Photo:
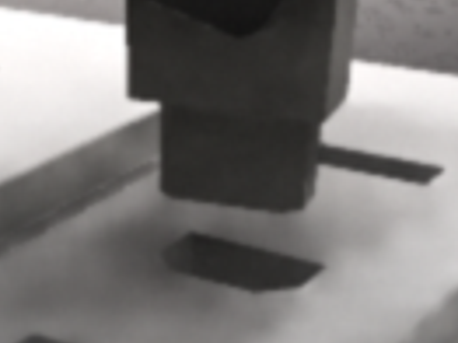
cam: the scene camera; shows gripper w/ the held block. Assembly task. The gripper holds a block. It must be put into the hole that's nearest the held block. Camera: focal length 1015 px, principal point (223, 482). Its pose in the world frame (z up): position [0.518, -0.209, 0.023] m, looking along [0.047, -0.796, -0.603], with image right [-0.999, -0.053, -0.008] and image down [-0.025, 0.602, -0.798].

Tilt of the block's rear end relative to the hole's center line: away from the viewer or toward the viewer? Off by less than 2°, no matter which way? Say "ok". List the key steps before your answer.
Bottom at (235, 194)
10 mm back along its center line: (239, 100)
If it were straight, that would be at (234, 102)
The difference has a component of 1.9 px away from the viewer
At about 2.89 px/mm, that's 1.9 / 2.89 = 0.7 mm
Its rear end leans asin(0.7 / 10) = 4° that way, so its bottom points toward the viewer
Final answer: away

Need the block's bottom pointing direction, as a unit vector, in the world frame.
[0.05, 0.07, -1.00]

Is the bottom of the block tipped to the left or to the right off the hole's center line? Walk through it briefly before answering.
Bottom at (235, 194)
10 mm back along its center line: (239, 100)
If it were straight, that would be at (234, 102)
The difference has a component of 4.9 px to the right
At about 9.51 px/mm, that's 4.9 / 9.51 = 0.5 mm
Its rear end leans asin(0.5 / 10) = 3° that way, so its bottom points to the left
Final answer: left

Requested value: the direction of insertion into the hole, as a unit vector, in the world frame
[0.00, 0.00, -1.00]

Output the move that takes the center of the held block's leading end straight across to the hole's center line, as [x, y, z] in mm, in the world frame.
[0.0, 0.4, 0.0]
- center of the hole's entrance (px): (234, 262)
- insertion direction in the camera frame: [0.01, 0.80, 0.60]
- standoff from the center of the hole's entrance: 7.9 mm
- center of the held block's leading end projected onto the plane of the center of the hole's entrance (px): (235, 261)
